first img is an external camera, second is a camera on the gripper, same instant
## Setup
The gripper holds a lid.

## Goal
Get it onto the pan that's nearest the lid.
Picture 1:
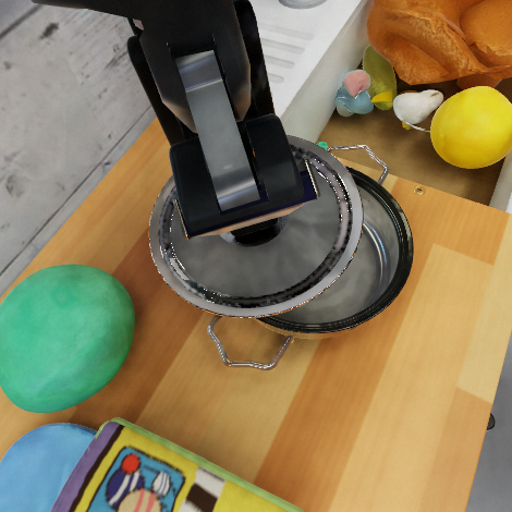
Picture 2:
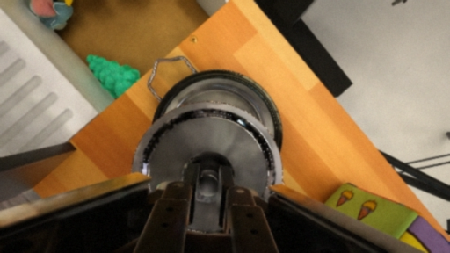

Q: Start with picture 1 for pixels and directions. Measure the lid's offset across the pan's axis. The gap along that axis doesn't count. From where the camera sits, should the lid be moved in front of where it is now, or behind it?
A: behind
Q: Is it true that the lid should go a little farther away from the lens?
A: Yes
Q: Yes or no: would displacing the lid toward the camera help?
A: No
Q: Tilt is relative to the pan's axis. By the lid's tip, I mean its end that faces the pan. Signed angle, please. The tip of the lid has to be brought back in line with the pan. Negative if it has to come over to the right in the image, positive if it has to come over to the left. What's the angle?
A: 5°
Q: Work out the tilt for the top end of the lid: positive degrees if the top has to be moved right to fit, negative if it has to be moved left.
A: +5°
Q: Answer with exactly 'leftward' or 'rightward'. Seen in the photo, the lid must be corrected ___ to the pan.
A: rightward
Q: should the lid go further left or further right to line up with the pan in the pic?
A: further right
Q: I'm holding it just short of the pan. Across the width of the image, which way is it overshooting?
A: To the left.
